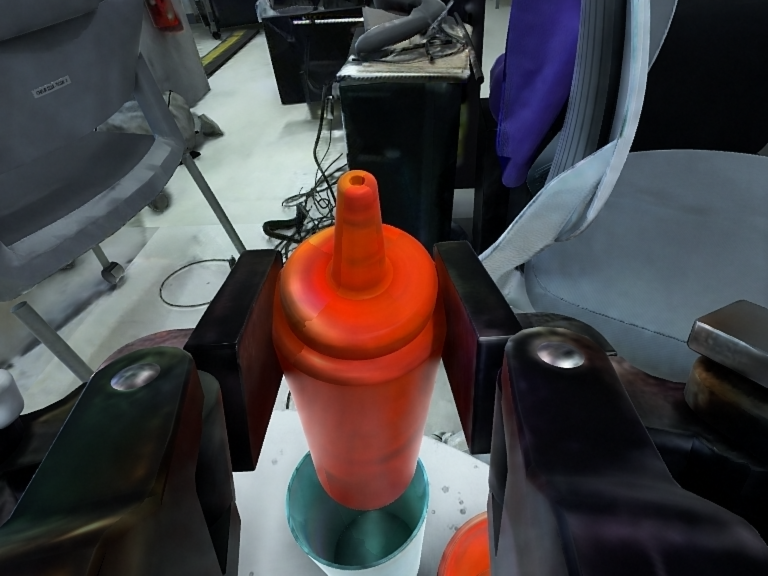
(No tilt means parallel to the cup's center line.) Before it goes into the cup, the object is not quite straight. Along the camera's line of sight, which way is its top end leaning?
Toward the camera
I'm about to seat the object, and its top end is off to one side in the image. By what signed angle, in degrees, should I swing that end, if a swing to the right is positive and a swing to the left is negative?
-3°
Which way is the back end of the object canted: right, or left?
It's canted right.
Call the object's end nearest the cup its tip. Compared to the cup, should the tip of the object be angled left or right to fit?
Right.
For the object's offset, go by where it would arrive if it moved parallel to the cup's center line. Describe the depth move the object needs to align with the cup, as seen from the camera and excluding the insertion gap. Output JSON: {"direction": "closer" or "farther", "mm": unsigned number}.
{"direction": "closer", "mm": 6.0}
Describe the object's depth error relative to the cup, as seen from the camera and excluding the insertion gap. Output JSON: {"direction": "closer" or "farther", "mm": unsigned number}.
{"direction": "farther", "mm": 6.0}
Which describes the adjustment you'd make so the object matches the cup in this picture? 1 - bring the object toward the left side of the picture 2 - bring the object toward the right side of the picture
1
